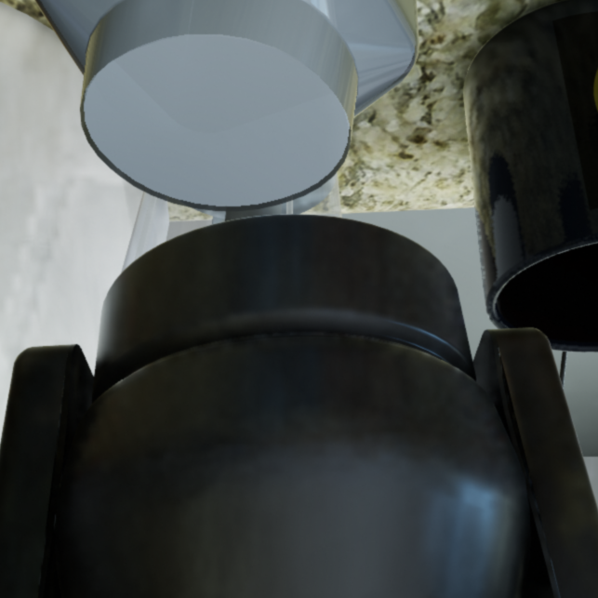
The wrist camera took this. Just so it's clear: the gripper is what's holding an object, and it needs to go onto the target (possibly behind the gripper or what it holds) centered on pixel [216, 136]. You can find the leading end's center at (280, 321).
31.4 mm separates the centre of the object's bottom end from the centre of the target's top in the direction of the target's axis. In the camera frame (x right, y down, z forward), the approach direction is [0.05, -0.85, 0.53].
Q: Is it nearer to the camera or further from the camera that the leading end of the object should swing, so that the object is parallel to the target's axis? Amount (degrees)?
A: nearer, 6°

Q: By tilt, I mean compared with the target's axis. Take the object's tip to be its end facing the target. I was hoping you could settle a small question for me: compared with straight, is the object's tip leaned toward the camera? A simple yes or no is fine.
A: No

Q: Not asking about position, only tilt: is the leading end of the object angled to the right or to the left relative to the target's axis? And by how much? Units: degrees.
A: left, 5°

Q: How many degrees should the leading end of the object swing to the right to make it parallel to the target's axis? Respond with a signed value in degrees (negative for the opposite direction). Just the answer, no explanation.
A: 5

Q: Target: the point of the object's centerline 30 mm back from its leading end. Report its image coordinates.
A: (294, 552)

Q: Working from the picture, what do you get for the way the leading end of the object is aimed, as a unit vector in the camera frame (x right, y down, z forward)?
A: [-0.05, -0.80, 0.60]

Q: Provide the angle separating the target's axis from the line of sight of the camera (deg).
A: 51°

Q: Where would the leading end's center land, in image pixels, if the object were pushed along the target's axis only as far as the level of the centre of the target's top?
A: (289, 139)
